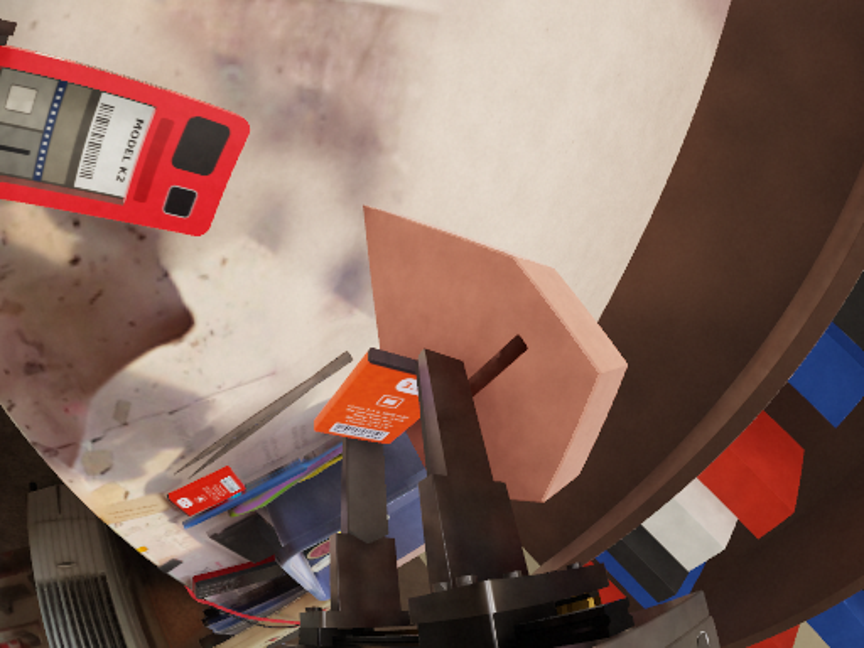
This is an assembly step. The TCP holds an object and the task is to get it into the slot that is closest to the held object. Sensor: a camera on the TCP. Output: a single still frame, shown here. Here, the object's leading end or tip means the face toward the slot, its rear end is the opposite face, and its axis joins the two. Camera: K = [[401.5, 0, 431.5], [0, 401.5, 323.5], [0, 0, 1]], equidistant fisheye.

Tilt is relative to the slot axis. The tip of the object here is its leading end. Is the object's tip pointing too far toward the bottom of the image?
Yes

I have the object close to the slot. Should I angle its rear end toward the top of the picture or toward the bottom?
Bottom

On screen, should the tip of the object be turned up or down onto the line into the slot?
up

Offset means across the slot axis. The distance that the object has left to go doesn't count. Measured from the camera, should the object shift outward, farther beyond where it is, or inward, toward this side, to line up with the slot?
Inward

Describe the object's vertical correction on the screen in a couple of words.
Move it up

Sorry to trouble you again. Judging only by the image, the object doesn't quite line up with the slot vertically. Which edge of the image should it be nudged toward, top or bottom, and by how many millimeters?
Top, 5.5 mm

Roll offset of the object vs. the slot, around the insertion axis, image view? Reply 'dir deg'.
cw 3

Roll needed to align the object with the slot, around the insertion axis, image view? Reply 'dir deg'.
ccw 3

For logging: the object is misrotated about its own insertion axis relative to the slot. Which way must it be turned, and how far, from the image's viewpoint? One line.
counterclockwise 3 degrees

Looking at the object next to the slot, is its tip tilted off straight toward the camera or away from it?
Its tip is tilted off toward the camera.
